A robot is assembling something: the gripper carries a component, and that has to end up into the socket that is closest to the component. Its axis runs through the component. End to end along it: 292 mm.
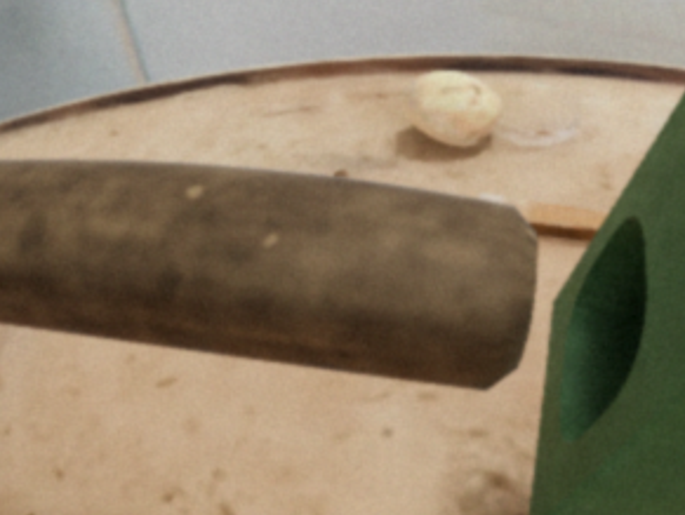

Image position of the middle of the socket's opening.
(600, 325)
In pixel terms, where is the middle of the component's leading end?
(526, 299)
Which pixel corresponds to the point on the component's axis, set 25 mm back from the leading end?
(330, 270)
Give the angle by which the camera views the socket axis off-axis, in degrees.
72
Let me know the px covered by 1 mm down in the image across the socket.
7.7
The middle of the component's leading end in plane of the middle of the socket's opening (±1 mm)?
No
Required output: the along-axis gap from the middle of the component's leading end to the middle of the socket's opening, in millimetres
10.2
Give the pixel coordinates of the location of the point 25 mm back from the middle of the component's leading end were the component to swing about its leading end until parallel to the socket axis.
(336, 236)
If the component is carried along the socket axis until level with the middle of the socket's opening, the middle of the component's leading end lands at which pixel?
(598, 326)
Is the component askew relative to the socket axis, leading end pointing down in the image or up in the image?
Up
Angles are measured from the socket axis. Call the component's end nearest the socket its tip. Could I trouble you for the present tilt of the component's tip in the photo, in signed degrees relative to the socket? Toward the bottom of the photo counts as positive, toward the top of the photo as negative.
-10°
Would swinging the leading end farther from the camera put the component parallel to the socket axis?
Yes
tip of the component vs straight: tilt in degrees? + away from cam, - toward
-4°
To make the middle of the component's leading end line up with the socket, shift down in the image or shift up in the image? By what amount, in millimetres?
0.2 mm up
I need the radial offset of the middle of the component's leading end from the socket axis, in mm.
0.4
